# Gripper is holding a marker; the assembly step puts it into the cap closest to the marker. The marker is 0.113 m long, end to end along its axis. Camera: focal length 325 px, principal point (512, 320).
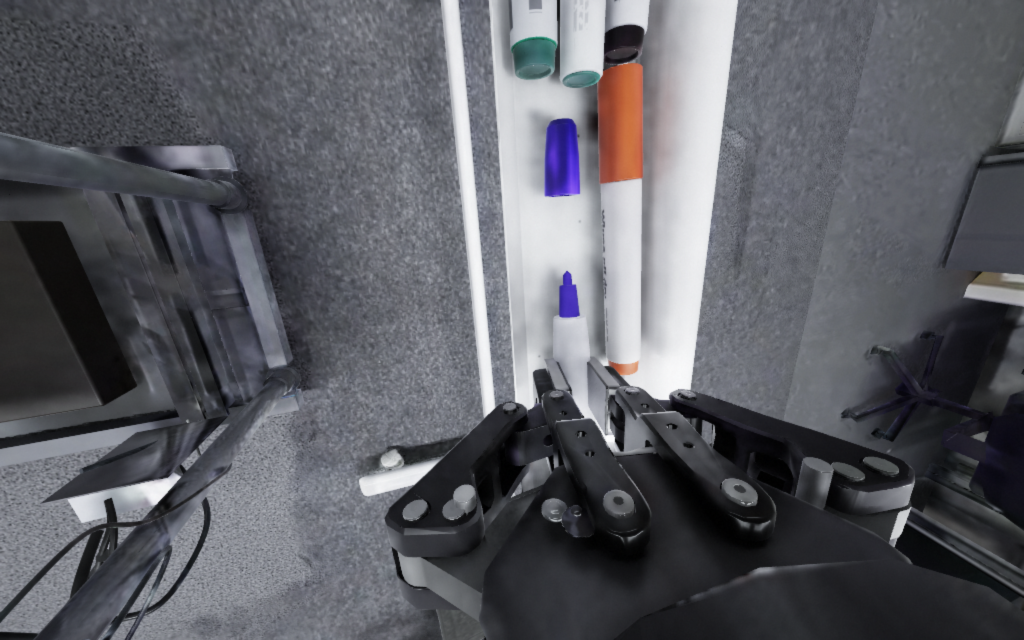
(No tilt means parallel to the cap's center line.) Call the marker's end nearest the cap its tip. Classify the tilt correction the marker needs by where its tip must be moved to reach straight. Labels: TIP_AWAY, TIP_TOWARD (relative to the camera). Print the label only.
TIP_TOWARD
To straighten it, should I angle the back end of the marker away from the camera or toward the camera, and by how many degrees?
Away from the camera, 8 degrees
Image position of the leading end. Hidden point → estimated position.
(566, 270)
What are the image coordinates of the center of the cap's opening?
(562, 195)
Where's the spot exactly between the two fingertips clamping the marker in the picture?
(570, 372)
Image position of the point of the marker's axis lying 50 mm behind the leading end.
(572, 371)
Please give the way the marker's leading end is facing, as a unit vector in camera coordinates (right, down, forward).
[-0.08, -0.98, -0.16]
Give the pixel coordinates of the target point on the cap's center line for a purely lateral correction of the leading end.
(563, 272)
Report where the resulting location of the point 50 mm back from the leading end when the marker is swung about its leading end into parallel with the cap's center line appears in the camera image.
(567, 365)
